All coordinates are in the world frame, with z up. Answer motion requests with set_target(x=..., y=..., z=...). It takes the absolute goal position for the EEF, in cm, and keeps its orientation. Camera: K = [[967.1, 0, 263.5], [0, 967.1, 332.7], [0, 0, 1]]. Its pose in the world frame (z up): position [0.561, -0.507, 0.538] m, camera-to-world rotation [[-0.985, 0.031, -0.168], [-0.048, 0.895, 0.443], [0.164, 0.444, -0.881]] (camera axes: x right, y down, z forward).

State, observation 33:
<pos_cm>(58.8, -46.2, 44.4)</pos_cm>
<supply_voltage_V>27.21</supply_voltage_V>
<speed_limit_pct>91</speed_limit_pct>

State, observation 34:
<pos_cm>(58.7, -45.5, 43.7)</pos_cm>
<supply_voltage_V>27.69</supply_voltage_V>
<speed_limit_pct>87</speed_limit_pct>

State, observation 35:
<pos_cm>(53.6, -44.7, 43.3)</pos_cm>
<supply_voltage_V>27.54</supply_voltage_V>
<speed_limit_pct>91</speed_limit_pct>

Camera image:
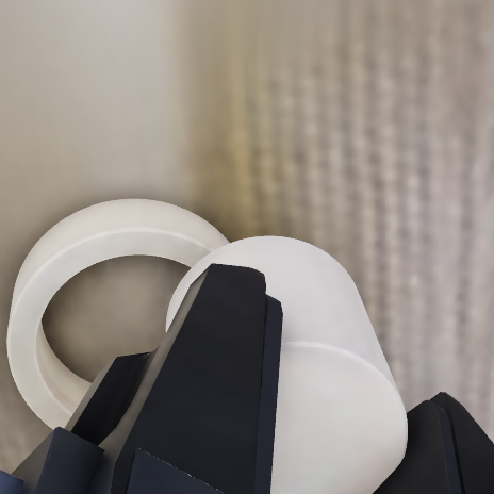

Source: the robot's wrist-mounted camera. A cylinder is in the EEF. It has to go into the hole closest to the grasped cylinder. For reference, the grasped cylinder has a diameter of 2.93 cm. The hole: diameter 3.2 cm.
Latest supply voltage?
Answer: 27.54 V
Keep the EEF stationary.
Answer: set_target(x=53.6, y=-44.7, z=43.3)
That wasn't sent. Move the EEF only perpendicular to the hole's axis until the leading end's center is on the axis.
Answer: set_target(x=55.4, y=-43.6, z=43.3)
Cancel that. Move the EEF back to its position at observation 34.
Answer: set_target(x=58.7, y=-45.5, z=43.7)
